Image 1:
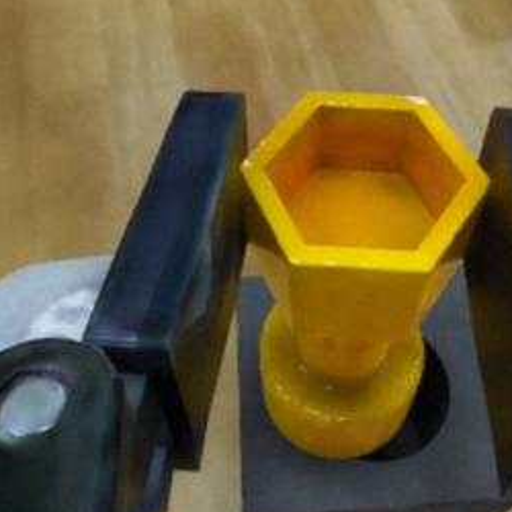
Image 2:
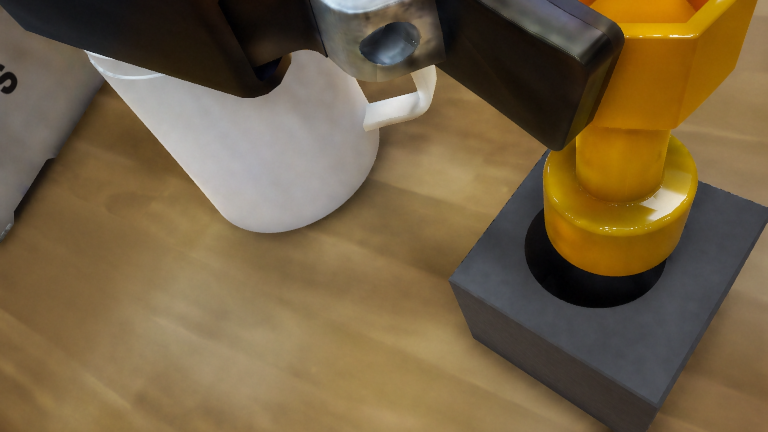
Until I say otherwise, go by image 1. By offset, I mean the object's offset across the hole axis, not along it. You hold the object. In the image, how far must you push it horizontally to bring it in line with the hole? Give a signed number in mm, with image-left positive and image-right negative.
-7.2 mm
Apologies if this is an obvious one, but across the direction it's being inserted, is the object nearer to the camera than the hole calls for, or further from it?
nearer
